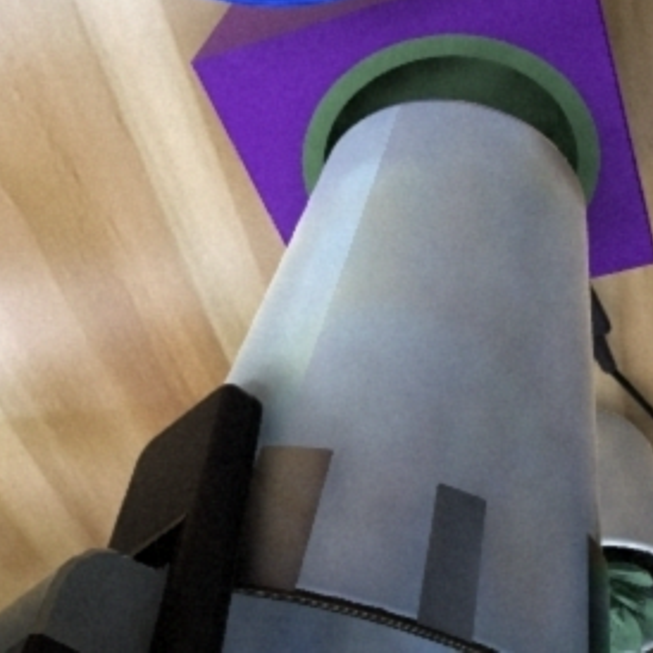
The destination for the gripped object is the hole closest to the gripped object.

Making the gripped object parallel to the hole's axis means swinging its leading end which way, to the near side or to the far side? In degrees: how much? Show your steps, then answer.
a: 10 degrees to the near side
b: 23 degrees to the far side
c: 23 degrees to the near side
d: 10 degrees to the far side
If it were straight, the gripped object would be seen about 36° from end-on
It's seen about 46° from end-on
Its rear end leans 46 - 36 = 10° to the far side, so its leading end points to the near side
Answer: d
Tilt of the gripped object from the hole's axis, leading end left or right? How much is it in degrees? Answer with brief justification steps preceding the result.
Leading end at (453, 194)
50 mm back along its center line: (416, 376)
If it were straight, that would be at (464, 350)
The difference has a component of 50.9 px left
At about 5.19 px/mm, that's 50.9 / 5.19 = 9.8 mm
Its rear end leans asin(9.8 / 50) = 11° that way, so its leading end points right
Answer: Right, 11 degrees
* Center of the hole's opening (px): (450, 171)
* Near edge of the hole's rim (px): (441, 55)
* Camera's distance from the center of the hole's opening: 18.6 cm
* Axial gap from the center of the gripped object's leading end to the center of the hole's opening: 9.0 mm
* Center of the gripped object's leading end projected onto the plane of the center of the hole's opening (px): (451, 174)
